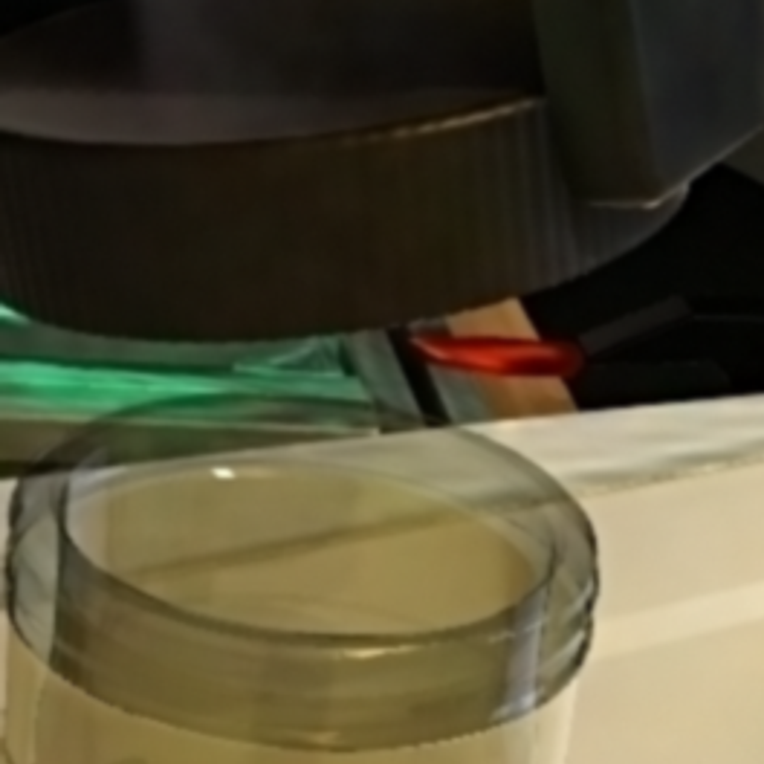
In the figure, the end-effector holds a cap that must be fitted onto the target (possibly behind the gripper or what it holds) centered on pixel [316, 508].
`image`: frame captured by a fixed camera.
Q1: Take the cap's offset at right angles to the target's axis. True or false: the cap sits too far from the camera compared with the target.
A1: False
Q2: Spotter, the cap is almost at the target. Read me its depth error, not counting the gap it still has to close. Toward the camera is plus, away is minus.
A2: +3.3 mm
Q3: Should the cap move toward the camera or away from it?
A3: away
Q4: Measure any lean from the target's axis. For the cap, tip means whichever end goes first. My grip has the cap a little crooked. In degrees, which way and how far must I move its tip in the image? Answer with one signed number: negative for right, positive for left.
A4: 15°
